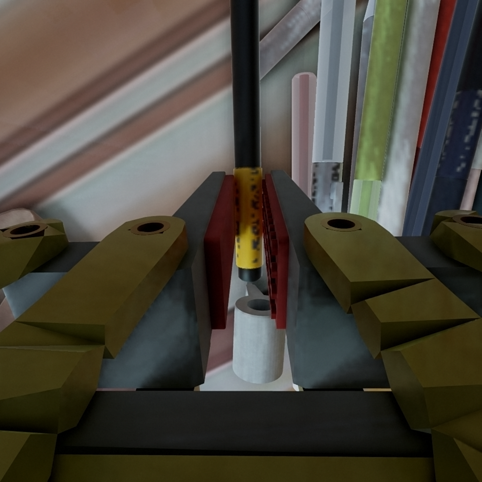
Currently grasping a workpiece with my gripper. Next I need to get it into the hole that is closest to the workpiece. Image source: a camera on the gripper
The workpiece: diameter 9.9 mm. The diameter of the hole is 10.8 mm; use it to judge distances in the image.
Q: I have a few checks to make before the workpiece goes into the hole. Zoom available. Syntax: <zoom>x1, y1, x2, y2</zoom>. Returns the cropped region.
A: <zoom>170, 160, 330, 320</zoom>
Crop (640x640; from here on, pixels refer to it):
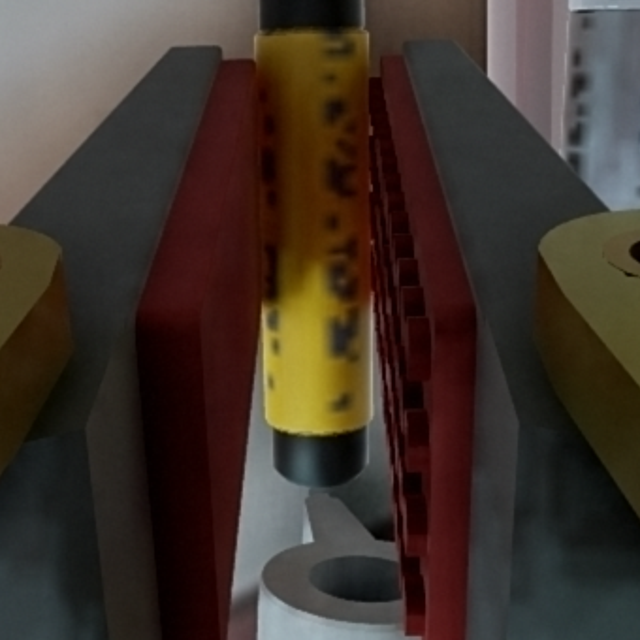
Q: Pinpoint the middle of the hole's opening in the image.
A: [364, 578]
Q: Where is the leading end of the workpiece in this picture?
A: [320, 474]
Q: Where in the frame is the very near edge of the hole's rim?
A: [364, 602]
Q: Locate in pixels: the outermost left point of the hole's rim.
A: [307, 574]
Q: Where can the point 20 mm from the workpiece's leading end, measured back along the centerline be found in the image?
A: [315, 264]
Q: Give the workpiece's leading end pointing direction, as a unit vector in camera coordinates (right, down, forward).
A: [0.03, 0.98, 0.21]
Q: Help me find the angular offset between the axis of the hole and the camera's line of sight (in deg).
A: 66
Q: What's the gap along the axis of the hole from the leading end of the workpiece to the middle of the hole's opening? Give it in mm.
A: 9.9 mm
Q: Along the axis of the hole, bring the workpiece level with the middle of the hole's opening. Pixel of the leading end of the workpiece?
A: [315, 573]
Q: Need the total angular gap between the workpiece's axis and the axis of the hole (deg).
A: 4
